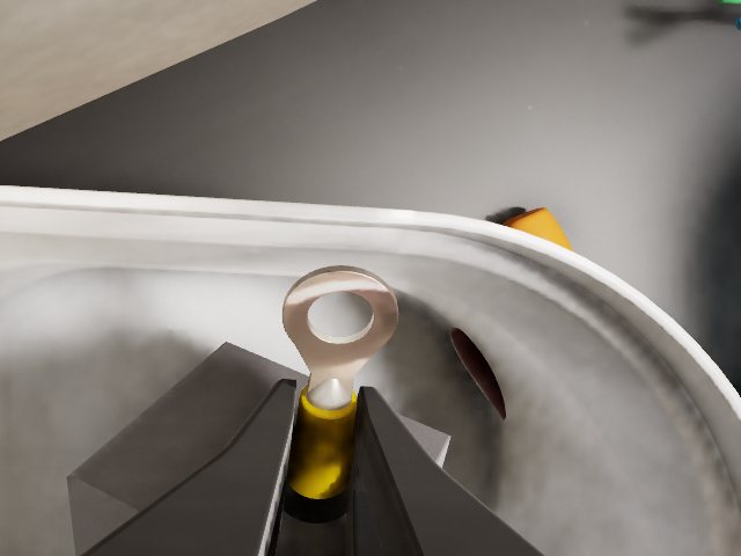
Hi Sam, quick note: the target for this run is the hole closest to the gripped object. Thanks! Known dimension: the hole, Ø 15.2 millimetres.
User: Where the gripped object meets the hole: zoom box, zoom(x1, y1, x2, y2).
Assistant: zoom(40, 116, 480, 556)
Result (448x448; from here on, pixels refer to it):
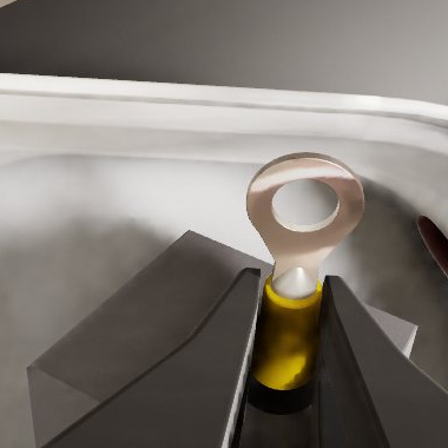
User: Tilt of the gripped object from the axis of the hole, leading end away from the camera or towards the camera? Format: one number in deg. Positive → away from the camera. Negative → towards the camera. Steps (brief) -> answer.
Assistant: If it were straight, the gripped object would be seen about 43° from end-on
It's seen about 38° from end-on
Its rear end leans 43 - 38 = 5° towards the camera, so its leading end points away from the camera
So: 5
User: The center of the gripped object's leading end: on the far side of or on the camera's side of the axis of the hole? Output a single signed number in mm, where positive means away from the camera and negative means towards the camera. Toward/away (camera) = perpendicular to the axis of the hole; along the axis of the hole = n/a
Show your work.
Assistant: Leading end at (282, 361), hole at (279, 380)
Gap along the axis ≈ 7.8 mm
Pushed straight in, it lands at (278, 391)
Its miss has a component of 11.1 px towards the camera
Scale that way ≈ 4.33 px/mm
Offset = 11.1 / 4.33 = 2.6 mm
So: -2.6
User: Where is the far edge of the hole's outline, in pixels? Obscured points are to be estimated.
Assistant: (284, 350)
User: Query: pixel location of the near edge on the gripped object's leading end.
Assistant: (278, 391)
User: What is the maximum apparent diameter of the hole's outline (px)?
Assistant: 82
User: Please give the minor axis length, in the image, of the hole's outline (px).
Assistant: 64
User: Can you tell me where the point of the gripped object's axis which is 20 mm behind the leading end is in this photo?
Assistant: (294, 281)
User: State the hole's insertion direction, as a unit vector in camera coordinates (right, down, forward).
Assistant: [-0.15, 0.85, 0.51]
